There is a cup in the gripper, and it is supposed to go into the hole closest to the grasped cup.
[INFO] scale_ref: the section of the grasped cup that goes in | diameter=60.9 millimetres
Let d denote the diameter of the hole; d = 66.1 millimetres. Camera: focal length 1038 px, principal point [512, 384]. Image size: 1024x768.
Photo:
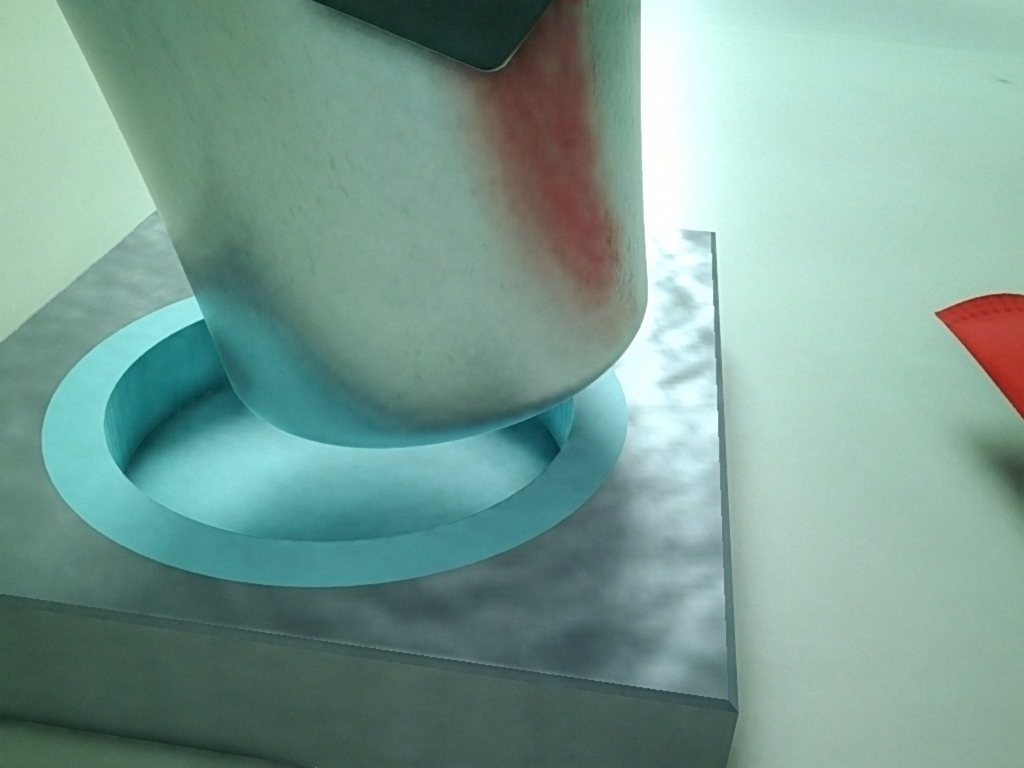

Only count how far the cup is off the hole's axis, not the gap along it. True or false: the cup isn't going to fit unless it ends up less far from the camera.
True
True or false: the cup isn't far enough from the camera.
False
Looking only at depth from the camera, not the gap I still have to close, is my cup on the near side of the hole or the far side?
It's on the far side.
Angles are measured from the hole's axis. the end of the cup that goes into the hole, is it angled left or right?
right
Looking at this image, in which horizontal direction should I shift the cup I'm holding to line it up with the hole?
To the left.
